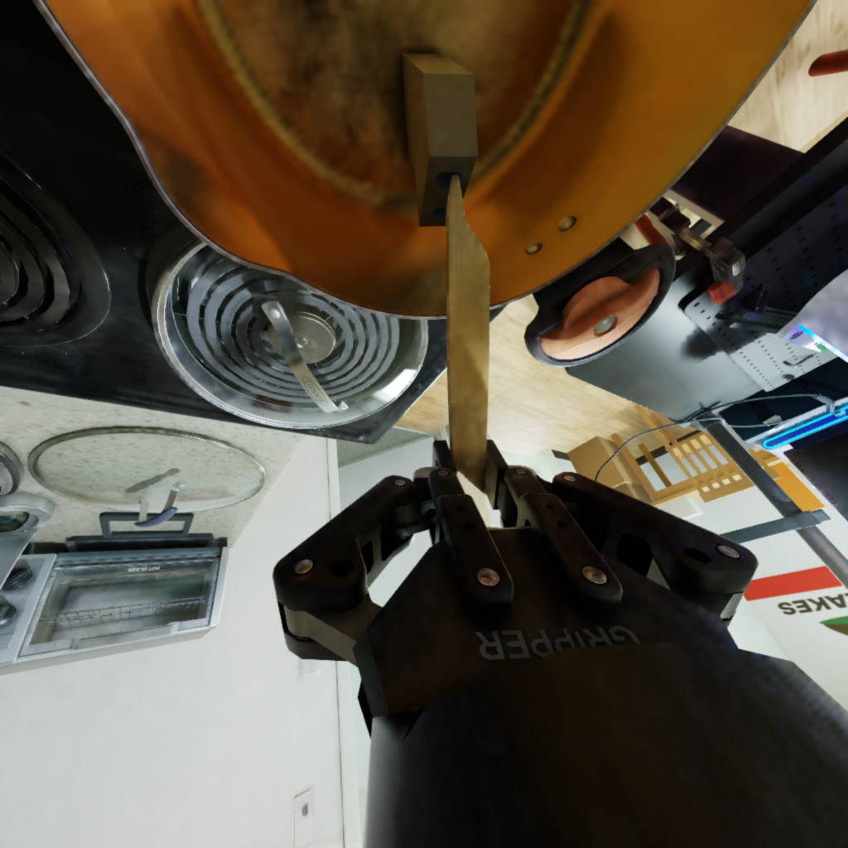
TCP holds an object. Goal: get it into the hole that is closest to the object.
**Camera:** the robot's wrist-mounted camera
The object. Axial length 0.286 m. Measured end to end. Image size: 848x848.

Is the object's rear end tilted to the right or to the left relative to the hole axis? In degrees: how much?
3 degrees left
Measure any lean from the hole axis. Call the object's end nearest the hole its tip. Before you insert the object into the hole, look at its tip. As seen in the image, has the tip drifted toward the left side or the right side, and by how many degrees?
The right side, 3 degrees
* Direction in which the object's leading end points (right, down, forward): [-0.01, -1.00, -0.01]
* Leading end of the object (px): (454, 177)
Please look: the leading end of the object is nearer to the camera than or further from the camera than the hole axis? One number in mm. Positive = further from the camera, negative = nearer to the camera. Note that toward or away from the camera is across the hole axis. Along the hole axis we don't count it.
-3.5
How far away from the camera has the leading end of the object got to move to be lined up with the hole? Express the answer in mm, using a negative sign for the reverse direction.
3.5
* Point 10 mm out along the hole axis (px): (449, 201)
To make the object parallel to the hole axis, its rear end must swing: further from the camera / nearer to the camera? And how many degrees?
5 degrees further
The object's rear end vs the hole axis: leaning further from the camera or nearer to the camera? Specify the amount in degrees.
5 degrees nearer
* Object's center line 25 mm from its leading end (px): (455, 227)
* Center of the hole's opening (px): (448, 180)
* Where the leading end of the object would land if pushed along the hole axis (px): (454, 174)
